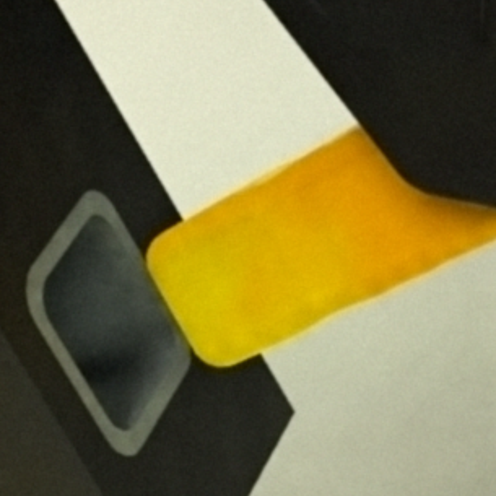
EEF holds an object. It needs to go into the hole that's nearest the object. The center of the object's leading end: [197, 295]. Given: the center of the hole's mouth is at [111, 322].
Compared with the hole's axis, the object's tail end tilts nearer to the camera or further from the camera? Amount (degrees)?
11.4° nearer
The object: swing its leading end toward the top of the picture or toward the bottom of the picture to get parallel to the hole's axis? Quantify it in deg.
6.6° up
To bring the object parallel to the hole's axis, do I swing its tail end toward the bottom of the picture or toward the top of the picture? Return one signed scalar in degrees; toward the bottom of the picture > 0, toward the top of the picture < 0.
6.6
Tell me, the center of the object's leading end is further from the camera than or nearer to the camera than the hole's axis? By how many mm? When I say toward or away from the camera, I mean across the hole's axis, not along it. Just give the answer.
0.5 mm nearer
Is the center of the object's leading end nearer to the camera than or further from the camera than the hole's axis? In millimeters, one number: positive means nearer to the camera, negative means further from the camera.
0.5
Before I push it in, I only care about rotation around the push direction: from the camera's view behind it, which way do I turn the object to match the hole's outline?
Counterclockwise
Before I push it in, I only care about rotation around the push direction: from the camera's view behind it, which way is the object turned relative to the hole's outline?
Clockwise
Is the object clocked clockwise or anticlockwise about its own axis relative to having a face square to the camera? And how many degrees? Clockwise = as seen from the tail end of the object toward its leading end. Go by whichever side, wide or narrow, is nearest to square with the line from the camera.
3.3° anticlockwise
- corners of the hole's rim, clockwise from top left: [98, 203], [183, 346], [123, 443], [33, 296]
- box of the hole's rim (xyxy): [33, 203, 183, 443]
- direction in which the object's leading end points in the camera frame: [-0.62, 0.28, 0.73]
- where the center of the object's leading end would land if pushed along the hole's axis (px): [108, 324]
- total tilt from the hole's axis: 13.2°
